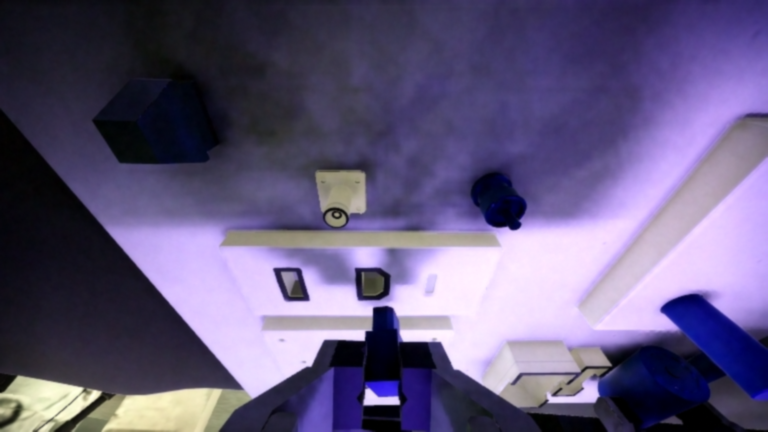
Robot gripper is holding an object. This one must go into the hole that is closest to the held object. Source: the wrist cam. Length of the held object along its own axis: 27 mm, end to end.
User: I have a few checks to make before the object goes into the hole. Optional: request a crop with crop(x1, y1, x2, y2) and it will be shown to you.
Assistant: crop(310, 260, 480, 430)
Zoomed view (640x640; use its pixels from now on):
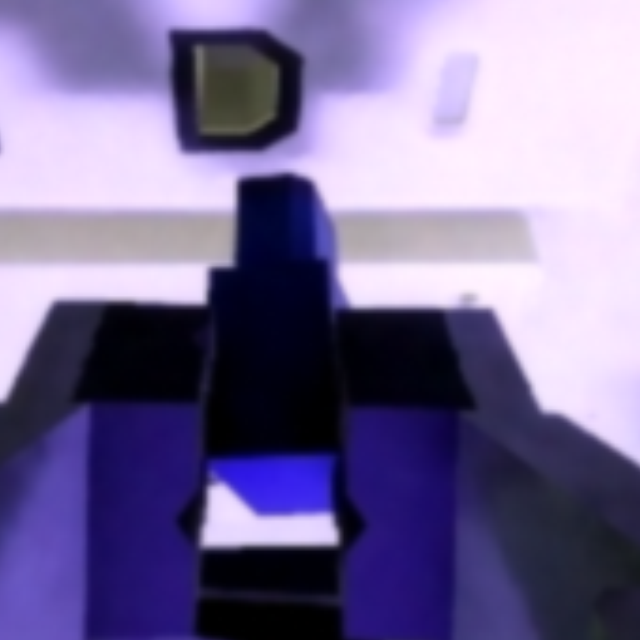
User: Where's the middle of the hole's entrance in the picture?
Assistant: [236, 94]
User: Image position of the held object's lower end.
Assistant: [290, 208]
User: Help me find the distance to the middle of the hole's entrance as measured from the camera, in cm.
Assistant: 11.6 cm
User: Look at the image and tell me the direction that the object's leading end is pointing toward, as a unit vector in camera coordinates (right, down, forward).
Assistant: [0.01, -0.67, 0.74]
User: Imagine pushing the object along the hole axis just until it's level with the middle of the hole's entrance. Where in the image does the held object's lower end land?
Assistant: [288, 117]
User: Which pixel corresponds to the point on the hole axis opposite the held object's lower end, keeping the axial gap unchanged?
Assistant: [234, 185]
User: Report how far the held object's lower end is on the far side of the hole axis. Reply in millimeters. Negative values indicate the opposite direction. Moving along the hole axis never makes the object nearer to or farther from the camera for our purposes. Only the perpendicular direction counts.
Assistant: 4.7
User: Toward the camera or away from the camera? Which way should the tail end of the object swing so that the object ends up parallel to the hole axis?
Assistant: toward
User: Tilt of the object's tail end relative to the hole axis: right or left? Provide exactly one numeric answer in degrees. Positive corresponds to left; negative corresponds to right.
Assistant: 1
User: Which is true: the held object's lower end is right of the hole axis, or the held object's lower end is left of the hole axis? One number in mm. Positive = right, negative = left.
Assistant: 6.4
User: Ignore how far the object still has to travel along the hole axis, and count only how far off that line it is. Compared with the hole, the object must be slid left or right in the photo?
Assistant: Left
